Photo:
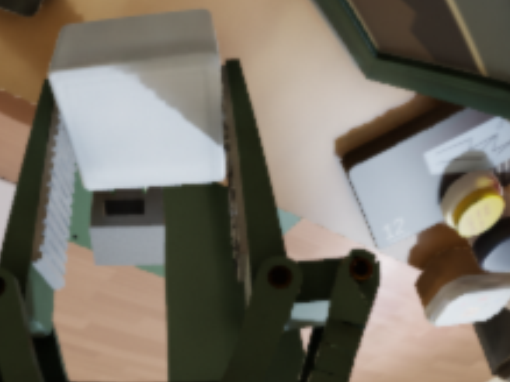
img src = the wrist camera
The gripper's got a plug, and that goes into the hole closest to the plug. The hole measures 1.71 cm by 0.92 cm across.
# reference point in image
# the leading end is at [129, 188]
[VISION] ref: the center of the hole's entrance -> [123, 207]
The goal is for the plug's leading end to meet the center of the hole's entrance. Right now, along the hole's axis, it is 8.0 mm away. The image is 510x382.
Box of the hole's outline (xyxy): [102, 198, 144, 215]
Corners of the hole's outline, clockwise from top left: [103, 199], [144, 198], [144, 214], [102, 215]
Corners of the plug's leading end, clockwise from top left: [112, 184], [146, 181], [146, 193], [111, 195]
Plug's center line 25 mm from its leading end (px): [118, 144]
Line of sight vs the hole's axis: 44°
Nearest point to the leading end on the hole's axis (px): [122, 193]
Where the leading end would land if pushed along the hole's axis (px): [130, 202]
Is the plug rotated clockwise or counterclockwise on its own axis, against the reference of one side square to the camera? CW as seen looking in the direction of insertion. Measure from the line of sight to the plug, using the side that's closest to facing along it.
Clockwise
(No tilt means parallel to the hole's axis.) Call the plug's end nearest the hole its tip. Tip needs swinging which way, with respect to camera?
Toward the camera.
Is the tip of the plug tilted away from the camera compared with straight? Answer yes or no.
yes
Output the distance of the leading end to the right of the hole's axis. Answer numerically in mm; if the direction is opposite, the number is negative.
2.9
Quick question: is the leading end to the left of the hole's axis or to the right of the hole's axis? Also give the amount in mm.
2.9 mm right
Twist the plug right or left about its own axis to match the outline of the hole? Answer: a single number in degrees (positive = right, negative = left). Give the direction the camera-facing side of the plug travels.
3
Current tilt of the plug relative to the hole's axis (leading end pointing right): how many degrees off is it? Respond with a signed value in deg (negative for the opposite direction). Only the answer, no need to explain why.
7
